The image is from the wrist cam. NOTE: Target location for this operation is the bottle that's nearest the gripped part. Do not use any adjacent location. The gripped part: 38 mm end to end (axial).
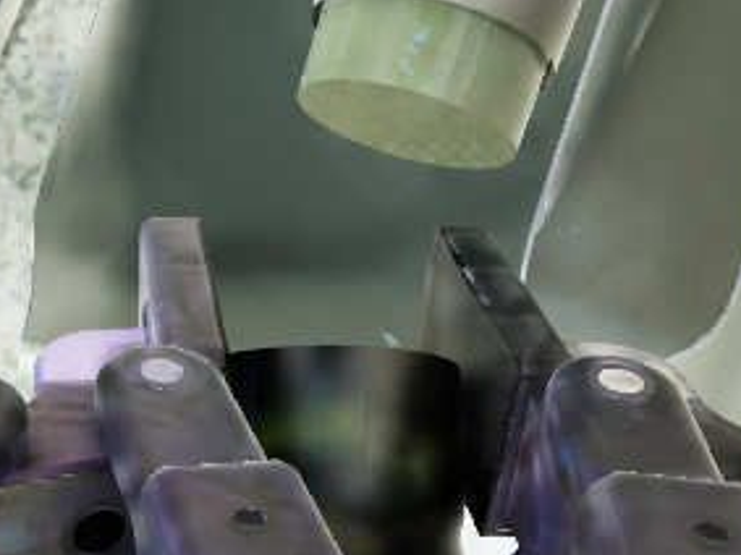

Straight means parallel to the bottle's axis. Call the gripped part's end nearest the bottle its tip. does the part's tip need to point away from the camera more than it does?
no
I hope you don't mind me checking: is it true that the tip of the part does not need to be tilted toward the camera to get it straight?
No
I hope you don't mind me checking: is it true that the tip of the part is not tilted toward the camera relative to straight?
Yes
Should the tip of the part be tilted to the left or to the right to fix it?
The tip should be tilted to the right.
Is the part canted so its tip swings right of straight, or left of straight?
Left
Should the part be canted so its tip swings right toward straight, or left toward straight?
Right
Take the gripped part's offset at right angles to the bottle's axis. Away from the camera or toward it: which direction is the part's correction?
Away from the camera.
